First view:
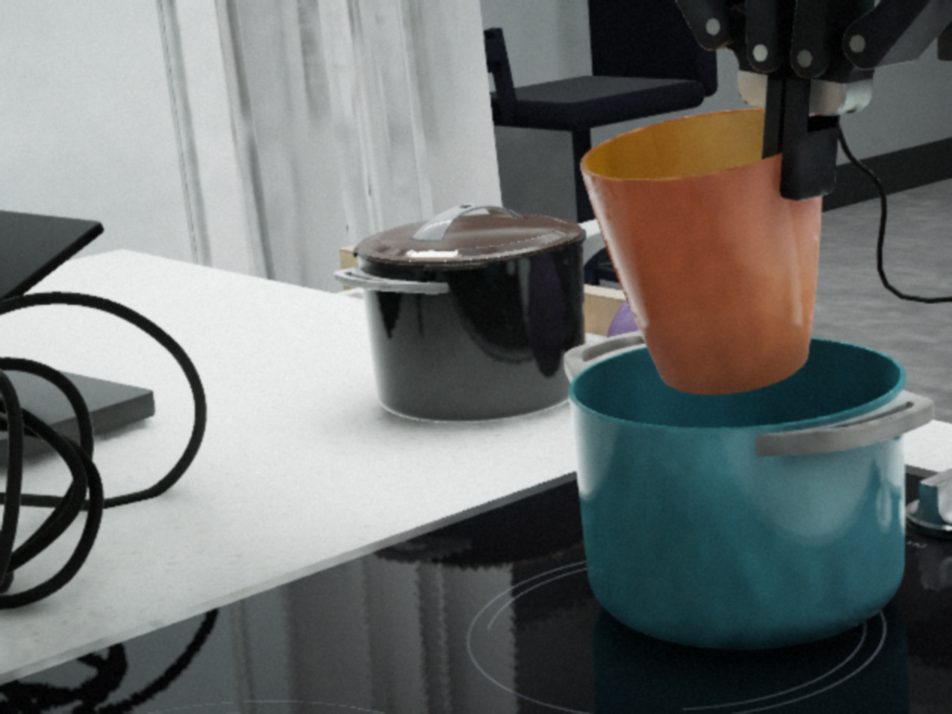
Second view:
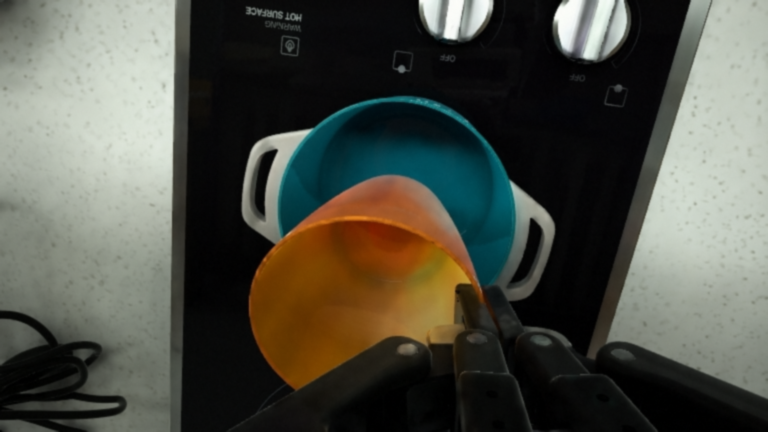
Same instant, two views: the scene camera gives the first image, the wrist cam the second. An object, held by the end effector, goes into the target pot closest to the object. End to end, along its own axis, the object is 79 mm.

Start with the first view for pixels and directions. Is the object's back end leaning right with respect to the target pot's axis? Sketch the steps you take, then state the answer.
Leading end at (734, 366)
50 mm back along its center line: (711, 227)
If it were straight, that would be at (727, 222)
The difference has a component of 16.0 px left
At about 3.05 px/mm, that's 16.0 / 3.05 = 5.2 mm
Its back end leans asin(5.2 / 50) = 6° that way, so its leading end points right
=> No
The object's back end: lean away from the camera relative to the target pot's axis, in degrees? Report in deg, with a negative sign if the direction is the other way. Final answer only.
-6
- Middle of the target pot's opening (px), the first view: (735, 378)
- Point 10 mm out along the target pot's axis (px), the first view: (733, 350)
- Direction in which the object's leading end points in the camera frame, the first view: [0.20, 0.92, 0.33]
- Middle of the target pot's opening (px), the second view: (393, 220)
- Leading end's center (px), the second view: (393, 224)
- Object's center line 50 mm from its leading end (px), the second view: (377, 280)
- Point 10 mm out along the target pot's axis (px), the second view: (391, 227)
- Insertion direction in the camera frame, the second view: [0.11, -0.28, 0.95]
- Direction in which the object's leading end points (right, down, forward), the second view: [0.14, -0.41, 0.90]
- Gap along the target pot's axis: 4.4 mm
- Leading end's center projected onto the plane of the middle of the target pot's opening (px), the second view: (394, 221)
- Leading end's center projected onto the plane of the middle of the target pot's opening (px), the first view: (734, 379)
